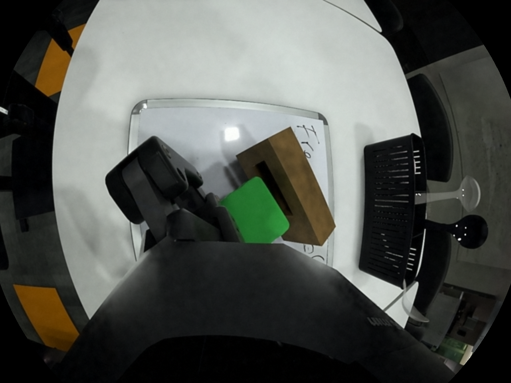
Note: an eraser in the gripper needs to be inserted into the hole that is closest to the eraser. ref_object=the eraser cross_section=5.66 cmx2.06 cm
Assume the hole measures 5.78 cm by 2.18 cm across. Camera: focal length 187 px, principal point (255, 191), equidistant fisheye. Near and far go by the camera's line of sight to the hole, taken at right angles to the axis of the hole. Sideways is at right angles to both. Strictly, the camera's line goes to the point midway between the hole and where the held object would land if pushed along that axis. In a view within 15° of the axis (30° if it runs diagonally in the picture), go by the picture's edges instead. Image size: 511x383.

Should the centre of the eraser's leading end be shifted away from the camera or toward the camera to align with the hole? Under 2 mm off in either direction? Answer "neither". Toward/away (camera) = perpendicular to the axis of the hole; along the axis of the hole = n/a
neither
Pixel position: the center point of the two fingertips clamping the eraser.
(228, 229)
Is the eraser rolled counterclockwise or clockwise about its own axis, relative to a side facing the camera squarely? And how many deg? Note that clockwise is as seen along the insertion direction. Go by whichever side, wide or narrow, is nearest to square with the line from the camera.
15° clockwise
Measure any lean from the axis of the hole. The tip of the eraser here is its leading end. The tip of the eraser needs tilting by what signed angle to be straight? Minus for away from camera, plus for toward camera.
-17°
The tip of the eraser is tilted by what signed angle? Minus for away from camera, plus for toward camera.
+17°
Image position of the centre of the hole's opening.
(272, 190)
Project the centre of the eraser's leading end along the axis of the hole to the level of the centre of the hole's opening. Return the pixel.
(277, 196)
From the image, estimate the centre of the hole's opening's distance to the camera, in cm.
17.4 cm
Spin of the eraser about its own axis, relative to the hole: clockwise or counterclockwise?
Counterclockwise
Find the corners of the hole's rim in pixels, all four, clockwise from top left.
(251, 165), (264, 160), (293, 215), (278, 215)
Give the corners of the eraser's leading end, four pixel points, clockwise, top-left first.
(253, 177), (260, 176), (290, 224), (281, 221)
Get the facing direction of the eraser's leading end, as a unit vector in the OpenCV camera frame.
[0.79, -0.56, 0.24]
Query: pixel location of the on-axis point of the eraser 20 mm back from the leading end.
(254, 213)
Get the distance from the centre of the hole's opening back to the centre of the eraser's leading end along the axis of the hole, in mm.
7.9
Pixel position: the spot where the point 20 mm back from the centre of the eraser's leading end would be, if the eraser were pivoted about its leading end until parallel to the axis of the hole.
(256, 213)
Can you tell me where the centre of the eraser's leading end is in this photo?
(271, 200)
